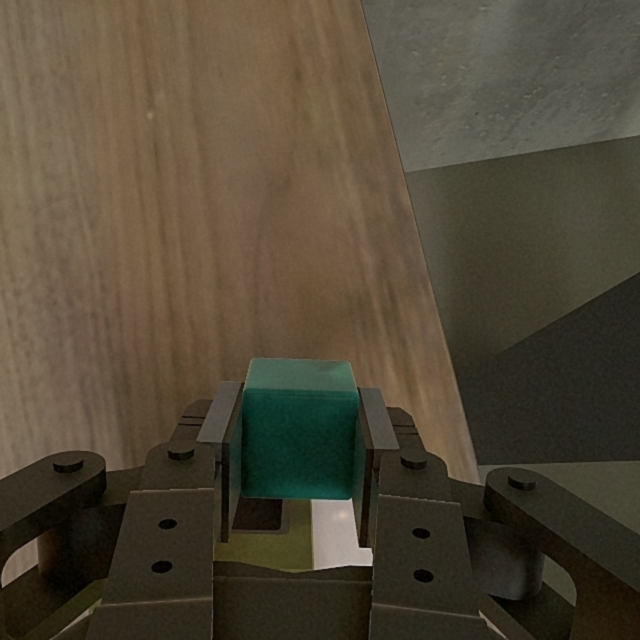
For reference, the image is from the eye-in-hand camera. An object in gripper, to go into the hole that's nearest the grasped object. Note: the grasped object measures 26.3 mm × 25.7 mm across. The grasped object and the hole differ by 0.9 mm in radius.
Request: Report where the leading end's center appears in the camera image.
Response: (296, 474)

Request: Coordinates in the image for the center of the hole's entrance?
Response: (226, 503)

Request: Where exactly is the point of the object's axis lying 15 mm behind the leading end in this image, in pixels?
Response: (299, 419)

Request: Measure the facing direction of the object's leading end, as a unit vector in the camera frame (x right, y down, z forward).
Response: [-0.05, 0.97, 0.24]

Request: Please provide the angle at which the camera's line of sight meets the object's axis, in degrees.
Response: 62.4

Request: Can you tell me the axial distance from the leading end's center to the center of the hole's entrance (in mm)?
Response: 7.3

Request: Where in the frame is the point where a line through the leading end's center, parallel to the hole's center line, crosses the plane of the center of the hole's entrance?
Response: (295, 502)

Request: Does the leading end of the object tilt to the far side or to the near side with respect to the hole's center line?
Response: Far side

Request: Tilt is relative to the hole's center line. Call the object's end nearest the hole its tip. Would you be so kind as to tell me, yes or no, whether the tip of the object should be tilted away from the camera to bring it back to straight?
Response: No

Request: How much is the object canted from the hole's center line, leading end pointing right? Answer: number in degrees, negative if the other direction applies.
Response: 0.0

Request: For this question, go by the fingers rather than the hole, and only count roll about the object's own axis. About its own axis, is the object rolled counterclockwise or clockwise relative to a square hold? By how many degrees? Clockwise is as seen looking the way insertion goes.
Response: 1.0° counterclockwise

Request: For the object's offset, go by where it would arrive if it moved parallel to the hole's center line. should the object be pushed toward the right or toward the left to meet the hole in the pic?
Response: toward the left

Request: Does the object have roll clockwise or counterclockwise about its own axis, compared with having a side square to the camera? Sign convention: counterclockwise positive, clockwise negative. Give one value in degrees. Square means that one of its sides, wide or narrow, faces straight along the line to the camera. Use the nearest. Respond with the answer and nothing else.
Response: 1.0

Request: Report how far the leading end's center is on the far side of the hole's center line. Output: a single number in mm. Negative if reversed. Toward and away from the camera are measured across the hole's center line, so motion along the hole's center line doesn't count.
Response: 0.8
